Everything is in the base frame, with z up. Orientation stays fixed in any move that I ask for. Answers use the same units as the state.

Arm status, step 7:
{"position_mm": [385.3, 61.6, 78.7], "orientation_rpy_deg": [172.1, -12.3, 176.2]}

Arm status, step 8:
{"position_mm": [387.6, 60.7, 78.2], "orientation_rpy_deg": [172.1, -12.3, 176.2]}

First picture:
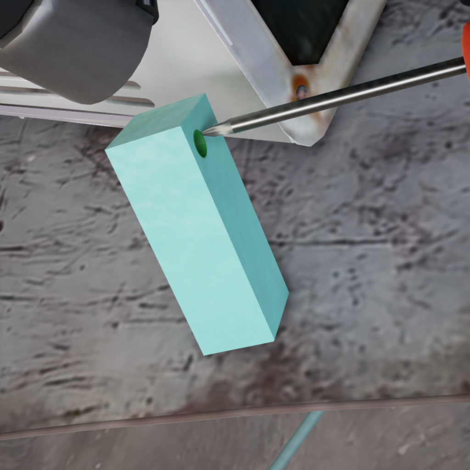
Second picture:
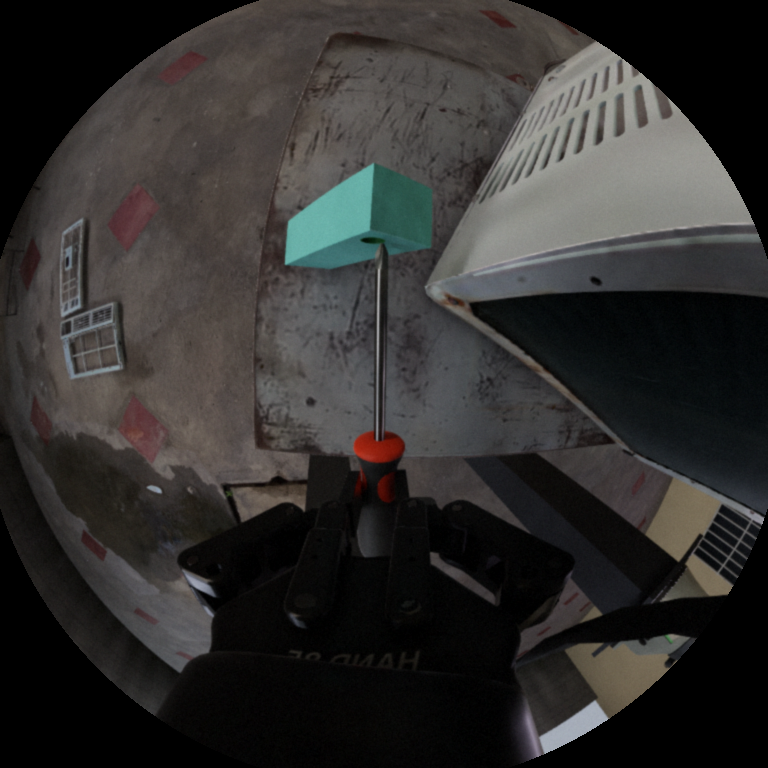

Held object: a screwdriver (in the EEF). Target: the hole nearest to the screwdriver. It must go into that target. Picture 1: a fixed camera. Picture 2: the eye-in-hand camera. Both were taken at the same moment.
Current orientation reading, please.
[172.1, -12.3, 176.2]

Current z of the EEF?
78.2 mm

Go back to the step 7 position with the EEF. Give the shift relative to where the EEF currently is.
[-2.3, 0.9, 0.5]

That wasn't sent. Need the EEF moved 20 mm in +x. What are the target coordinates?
[407.6, 60.7, 78.2]
